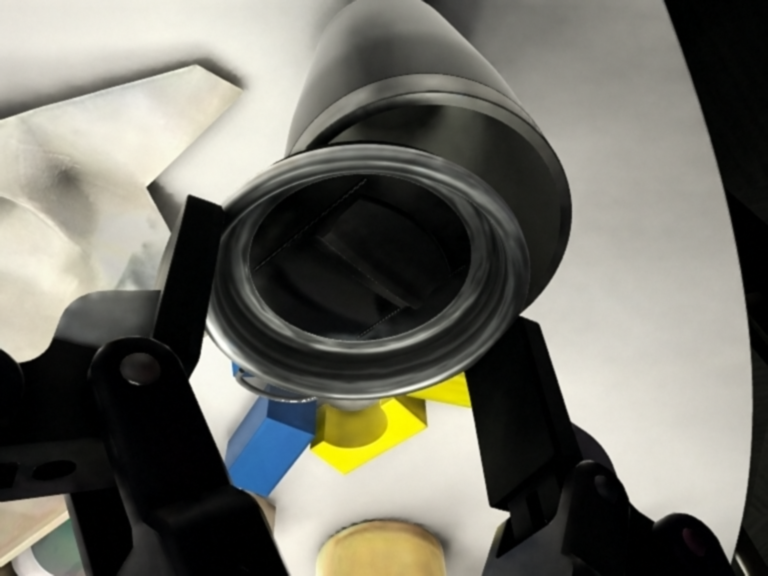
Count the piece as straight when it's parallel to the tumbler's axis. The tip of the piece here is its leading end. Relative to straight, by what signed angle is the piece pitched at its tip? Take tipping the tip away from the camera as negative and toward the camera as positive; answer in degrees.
+9°

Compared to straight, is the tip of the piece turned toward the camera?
Yes

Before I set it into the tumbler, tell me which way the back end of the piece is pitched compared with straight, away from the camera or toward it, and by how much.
Away from the camera by 9°

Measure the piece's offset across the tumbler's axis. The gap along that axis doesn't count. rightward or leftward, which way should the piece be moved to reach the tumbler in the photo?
rightward

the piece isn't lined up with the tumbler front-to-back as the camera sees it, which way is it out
forward, toward the camera
